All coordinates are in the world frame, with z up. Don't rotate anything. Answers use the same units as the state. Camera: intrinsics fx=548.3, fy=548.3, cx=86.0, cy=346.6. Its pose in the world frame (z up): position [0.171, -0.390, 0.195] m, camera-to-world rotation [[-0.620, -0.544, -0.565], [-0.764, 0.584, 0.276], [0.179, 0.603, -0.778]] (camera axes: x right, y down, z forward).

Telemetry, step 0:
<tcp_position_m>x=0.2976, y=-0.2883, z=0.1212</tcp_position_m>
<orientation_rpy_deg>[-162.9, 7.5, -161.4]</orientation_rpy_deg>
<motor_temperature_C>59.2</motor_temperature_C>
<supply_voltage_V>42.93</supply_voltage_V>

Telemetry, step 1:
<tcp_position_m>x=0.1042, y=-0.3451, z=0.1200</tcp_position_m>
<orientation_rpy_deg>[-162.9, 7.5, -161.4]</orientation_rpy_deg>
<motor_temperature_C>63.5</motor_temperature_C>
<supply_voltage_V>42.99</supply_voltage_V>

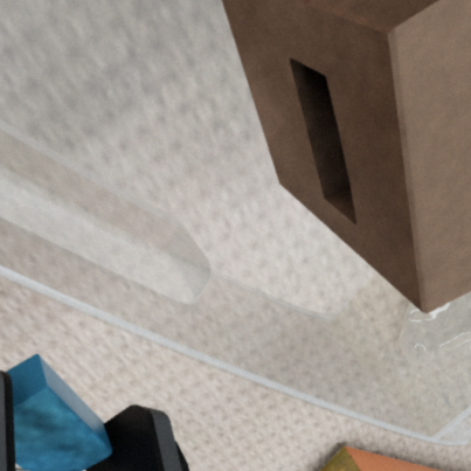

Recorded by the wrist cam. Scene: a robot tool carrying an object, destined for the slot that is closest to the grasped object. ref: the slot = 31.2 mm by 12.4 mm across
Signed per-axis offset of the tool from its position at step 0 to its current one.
x=-0.1934, y=-0.0568, z=-0.0012
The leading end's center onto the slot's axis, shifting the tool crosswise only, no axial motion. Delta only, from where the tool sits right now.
x=0.0161, y=-0.0026, z=-0.0107
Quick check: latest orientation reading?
[-162.9, 7.5, -161.4]
